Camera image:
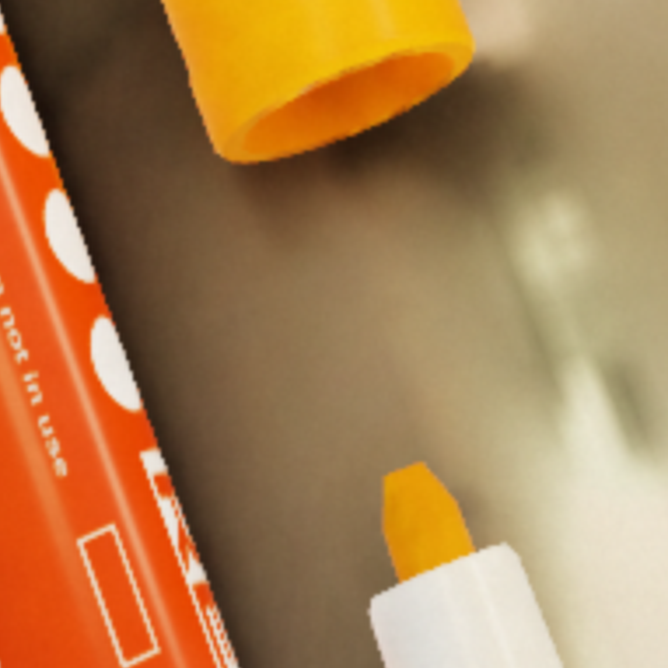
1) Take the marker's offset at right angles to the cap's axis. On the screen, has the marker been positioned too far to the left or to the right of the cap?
It has been positioned too far to the left.
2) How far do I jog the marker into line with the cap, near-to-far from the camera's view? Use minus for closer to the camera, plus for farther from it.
+3.6 mm
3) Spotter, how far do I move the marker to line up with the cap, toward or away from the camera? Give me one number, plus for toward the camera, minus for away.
-3.6 mm
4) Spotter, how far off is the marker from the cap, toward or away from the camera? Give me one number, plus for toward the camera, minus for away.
+3.6 mm
